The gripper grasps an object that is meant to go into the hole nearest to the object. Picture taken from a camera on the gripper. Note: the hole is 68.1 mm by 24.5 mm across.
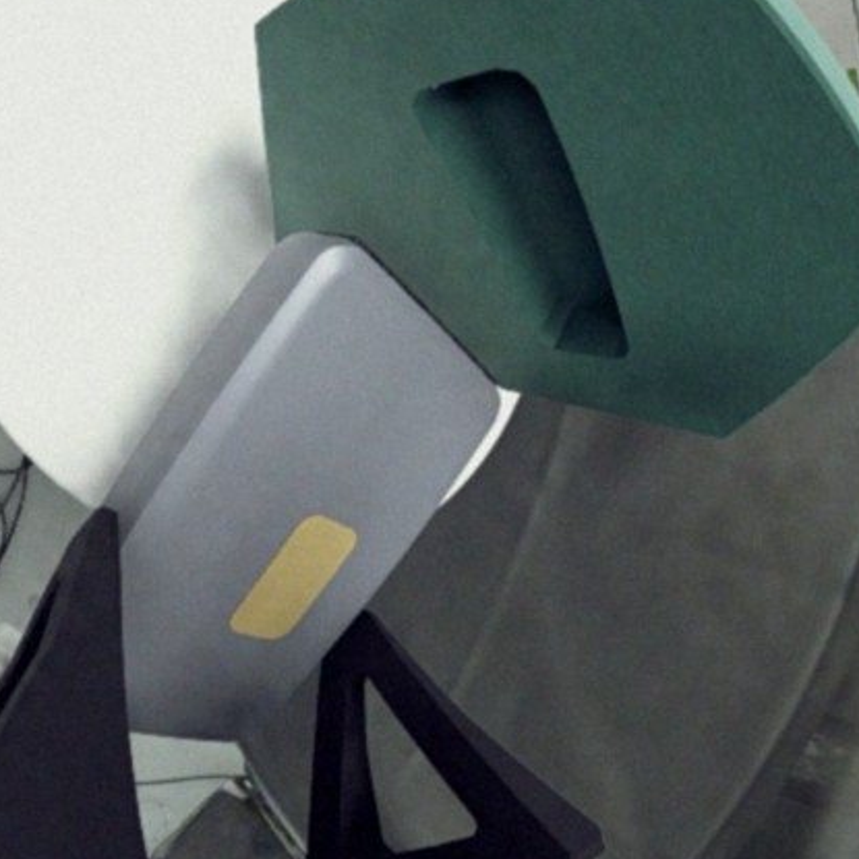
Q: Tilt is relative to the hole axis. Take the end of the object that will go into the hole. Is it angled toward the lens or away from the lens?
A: Toward the lens
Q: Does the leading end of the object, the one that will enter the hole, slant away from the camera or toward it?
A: toward
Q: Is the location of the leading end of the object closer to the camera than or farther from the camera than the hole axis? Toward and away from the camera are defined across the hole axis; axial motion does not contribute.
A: Farther
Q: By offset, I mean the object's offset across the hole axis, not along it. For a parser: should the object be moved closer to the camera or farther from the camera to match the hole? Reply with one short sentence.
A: It should be moved closer to the camera.
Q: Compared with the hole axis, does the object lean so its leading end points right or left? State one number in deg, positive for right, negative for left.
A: 1
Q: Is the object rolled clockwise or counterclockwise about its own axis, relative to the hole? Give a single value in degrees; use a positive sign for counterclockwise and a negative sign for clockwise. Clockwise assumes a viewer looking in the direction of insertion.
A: 1
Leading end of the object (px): [420, 312]
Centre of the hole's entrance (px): [538, 239]
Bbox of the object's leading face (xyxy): [315, 227, 503, 385]
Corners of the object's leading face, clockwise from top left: [315, 227], [357, 232], [503, 385], [460, 366]
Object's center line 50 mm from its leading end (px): [281, 511]
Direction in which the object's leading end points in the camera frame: [0.57, -0.82, 0.07]
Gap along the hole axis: 16 mm
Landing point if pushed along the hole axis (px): [456, 259]
